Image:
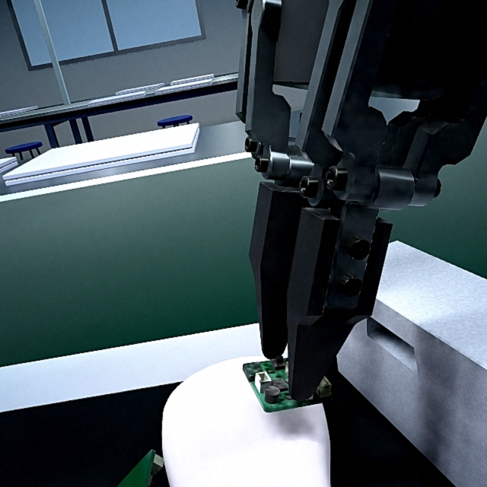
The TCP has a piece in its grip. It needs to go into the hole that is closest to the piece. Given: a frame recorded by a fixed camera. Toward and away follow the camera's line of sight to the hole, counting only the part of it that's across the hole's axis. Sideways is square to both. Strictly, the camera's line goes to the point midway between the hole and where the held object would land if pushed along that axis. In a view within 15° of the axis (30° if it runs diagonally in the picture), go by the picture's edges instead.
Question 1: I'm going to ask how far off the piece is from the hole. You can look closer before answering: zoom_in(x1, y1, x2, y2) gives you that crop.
zoom_in(210, 220, 470, 480)
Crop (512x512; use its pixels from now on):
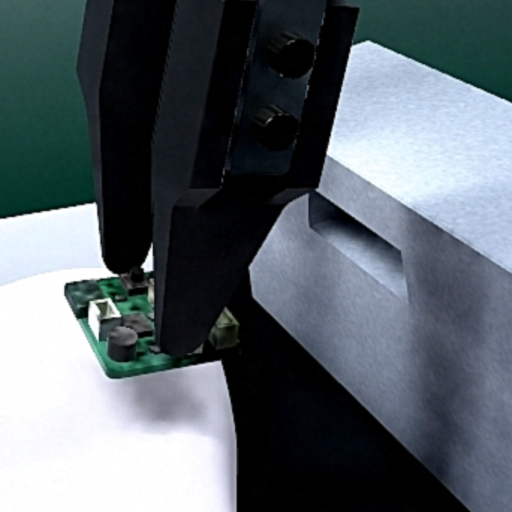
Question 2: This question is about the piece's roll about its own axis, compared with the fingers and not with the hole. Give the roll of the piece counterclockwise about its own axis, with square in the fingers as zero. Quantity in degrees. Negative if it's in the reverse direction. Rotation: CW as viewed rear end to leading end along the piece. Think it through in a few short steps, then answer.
Across its leading end, its midline runs from (210, 312) to (213, 284)
Square in the fingers, that would run from (210, 312) to (213, 283)
So it's rolled about 2° clockwise
Answer: -2
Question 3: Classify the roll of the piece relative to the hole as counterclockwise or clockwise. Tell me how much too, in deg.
clockwise, 3°
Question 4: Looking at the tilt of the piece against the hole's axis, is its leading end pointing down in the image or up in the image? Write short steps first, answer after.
Leading end at (212, 298)
20 mm back along its center line: (101, 315)
If it were straight, that would be at (105, 340)
The difference has a component of 24.9 px up in the image
At about 6.35 px/mm, that's 24.9 / 6.35 = 3.9 mm
Its rear end leans asin(3.9 / 20) = 11° that way, so its leading end points down in the image
Answer: down
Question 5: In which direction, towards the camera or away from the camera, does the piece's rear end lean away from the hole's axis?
towards
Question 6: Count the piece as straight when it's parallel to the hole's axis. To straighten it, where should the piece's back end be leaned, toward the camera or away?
It should be leaned away from the camera.
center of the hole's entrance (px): (353, 239)
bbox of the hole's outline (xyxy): [308, 189, 408, 303]
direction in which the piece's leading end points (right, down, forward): [0.95, -0.06, 0.30]
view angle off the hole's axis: 62°
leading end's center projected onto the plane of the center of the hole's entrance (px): (354, 241)
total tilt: 13°
